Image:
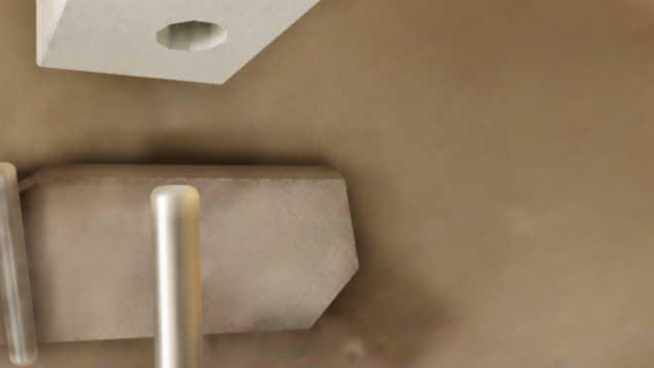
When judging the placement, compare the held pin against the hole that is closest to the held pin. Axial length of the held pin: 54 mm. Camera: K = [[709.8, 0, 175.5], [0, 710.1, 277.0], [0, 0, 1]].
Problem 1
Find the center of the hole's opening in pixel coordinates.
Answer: [191, 36]

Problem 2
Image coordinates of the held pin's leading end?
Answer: [174, 186]

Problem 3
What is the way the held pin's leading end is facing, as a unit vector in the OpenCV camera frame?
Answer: [-0.02, -1.00, -0.06]

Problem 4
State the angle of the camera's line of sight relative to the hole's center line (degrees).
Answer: 67 degrees

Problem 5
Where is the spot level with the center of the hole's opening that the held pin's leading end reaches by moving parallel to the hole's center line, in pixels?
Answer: [170, 34]

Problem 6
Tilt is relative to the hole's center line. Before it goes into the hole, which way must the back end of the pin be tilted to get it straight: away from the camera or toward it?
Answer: The back end must be tilted 8° toward the camera.

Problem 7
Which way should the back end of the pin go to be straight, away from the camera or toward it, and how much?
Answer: Toward the camera, 8 degrees.

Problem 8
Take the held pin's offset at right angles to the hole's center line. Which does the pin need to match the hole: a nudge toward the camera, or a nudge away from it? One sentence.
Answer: It needs a nudge away from the camera.

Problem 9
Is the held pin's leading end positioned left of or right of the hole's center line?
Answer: Left
